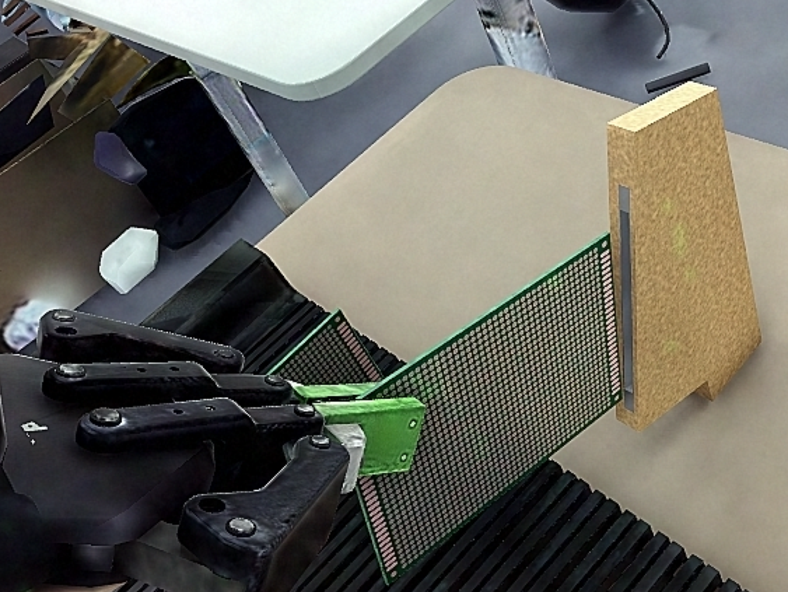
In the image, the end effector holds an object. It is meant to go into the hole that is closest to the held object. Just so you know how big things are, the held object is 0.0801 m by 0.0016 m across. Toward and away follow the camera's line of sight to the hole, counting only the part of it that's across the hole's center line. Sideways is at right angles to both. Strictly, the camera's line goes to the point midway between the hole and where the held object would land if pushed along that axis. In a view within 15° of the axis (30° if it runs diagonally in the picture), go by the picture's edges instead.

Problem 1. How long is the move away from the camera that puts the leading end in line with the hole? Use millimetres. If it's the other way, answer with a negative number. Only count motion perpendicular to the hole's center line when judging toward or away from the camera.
-3

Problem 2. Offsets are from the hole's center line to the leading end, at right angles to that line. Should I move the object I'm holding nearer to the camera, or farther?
I should move it nearer.

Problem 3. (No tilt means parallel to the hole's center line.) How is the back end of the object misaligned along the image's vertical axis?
Tilted down

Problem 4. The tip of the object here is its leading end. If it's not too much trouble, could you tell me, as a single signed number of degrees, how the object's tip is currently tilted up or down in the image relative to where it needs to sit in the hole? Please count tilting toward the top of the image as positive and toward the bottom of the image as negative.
+2°

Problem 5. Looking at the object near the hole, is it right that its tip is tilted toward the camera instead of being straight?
Yes

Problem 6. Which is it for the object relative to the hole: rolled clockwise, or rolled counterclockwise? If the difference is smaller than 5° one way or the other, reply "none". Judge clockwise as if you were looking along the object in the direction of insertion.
none

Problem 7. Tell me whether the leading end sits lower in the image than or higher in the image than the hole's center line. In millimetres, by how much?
Lower, 2 mm

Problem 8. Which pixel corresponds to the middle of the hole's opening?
(626, 306)

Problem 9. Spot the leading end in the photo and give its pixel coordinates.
(615, 320)

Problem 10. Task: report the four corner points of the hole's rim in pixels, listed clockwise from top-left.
(620, 209), (629, 213), (632, 393), (624, 389)

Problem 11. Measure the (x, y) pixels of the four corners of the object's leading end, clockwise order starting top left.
(607, 231), (610, 232), (622, 399), (619, 397)

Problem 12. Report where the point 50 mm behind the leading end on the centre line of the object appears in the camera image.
(520, 390)

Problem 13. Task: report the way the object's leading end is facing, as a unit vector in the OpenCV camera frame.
[0.75, -0.47, 0.47]

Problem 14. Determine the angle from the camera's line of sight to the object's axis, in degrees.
56°

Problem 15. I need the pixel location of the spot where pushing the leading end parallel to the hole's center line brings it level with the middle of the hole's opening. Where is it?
(624, 314)
